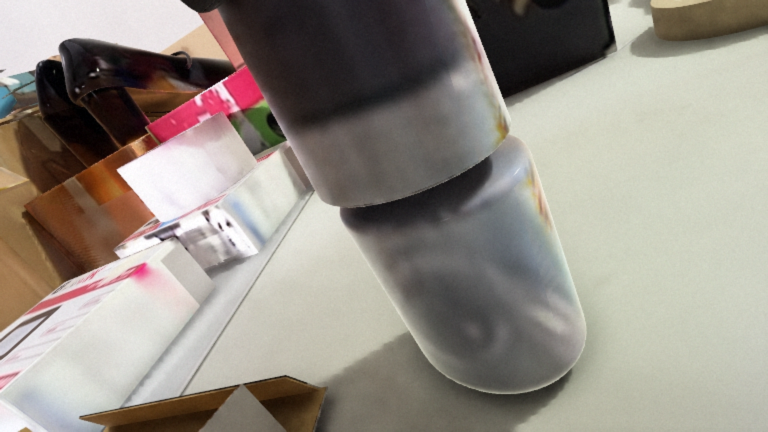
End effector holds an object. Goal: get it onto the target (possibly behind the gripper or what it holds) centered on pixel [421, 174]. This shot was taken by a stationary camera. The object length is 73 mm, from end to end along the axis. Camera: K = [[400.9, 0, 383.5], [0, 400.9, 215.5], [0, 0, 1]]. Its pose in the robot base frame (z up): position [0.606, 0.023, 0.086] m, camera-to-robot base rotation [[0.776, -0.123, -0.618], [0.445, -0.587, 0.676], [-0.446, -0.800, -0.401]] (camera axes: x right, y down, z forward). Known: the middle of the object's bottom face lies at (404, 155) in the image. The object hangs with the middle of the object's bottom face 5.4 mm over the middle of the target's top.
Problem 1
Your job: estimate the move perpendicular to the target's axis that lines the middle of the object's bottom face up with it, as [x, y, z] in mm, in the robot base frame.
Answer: [1.8, 0.0, 0.0]

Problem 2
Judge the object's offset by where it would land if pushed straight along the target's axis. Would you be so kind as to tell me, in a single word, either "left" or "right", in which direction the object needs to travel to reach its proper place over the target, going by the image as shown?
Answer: right

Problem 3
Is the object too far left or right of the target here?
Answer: left

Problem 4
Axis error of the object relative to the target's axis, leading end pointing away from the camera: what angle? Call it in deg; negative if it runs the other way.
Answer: 0

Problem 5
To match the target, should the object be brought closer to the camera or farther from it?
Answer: Closer

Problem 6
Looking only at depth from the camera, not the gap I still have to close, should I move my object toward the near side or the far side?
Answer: Toward the near side.

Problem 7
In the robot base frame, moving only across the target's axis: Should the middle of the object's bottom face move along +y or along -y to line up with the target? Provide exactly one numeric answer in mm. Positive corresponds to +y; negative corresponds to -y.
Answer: 0.0

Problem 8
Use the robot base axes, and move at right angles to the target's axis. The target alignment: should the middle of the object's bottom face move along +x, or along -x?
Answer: +x

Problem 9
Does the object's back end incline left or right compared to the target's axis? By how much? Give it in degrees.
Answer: right, 1 degree

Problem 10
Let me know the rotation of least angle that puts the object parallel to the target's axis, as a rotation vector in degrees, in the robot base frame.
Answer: [0, -1, 0]

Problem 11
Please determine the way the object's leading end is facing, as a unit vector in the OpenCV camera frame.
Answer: [0.43, 0.80, 0.41]

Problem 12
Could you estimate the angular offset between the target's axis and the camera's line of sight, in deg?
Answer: 69 degrees

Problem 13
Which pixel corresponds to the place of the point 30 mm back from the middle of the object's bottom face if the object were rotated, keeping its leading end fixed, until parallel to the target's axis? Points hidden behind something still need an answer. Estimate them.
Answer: (337, 19)

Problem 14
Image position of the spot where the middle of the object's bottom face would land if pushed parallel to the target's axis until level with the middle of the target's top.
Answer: (414, 176)
